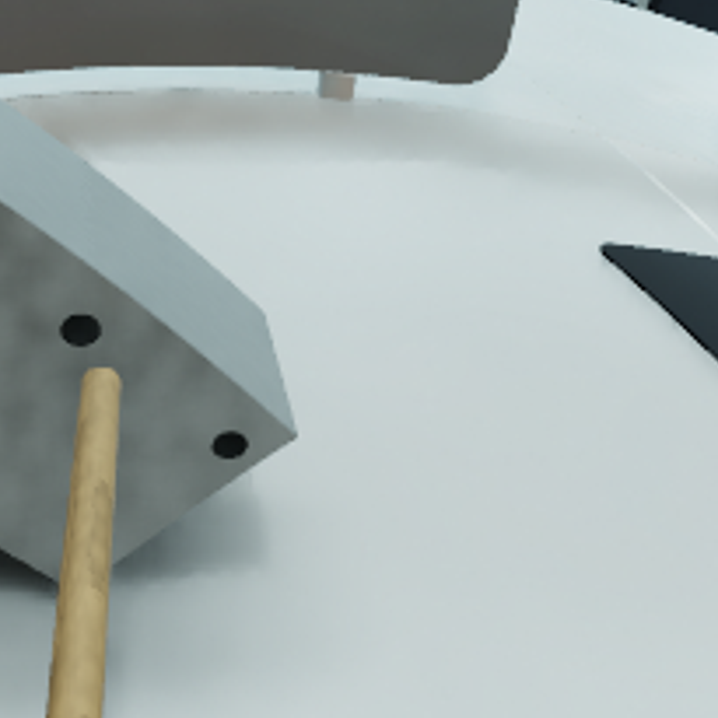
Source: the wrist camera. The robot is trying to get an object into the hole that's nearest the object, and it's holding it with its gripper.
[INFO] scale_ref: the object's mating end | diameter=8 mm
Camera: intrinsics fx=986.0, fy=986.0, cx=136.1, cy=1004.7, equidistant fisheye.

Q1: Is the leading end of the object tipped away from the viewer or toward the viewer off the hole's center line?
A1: away
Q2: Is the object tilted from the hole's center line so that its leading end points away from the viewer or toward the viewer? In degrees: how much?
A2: away, 5°
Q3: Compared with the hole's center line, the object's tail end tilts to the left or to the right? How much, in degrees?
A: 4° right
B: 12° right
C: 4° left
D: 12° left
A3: C
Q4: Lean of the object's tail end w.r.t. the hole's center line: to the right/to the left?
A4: left
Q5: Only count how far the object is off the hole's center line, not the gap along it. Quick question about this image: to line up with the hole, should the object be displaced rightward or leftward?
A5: It should be displaced leftward.
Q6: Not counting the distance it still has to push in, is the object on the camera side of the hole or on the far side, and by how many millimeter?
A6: On the far side, 2.6 mm.
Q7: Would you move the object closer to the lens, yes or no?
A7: Yes
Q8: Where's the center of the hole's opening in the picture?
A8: [80, 330]
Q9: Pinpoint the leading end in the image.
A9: [101, 380]
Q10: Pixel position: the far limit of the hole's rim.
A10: [81, 346]
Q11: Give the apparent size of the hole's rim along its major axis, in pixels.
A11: 41 px
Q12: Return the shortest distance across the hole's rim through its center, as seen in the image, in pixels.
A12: 32 px
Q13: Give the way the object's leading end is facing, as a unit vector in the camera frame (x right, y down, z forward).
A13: [0.02, -0.91, 0.41]
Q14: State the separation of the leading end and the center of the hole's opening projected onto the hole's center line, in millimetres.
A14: 17.2 mm
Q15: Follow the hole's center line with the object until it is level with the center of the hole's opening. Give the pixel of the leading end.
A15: [99, 339]
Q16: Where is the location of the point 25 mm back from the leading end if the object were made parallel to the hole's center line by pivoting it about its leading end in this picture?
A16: [104, 451]
